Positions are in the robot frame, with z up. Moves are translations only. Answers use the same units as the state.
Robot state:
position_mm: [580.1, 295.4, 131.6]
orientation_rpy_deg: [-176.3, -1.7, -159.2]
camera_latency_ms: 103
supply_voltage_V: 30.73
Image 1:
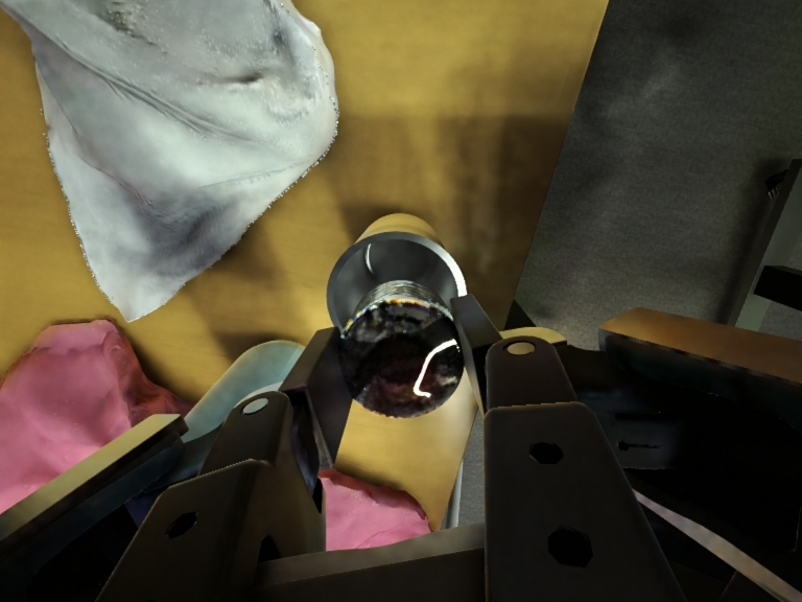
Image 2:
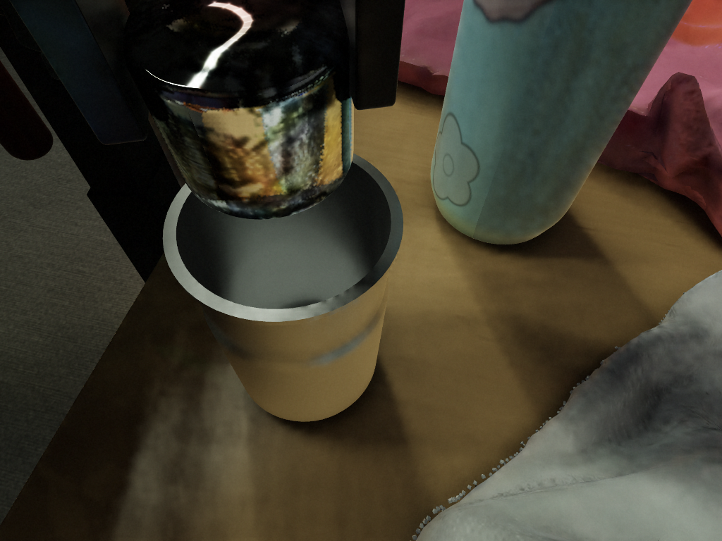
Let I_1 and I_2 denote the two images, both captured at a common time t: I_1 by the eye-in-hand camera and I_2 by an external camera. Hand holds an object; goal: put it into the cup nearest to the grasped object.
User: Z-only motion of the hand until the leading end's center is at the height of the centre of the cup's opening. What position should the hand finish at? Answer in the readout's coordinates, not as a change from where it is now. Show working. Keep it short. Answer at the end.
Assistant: Now at [580.1, 295.4, 131.6]
Move by [0.0, 0.0, -16.9]
x: 580.1 + 0.0 = 580.1
y: 295.4 + 0.0 = 295.4
z: 131.6 - 16.9 = 114.7
Answer: [580.1, 295.4, 114.7]

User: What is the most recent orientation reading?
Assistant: [-176.3, -1.7, -159.2]
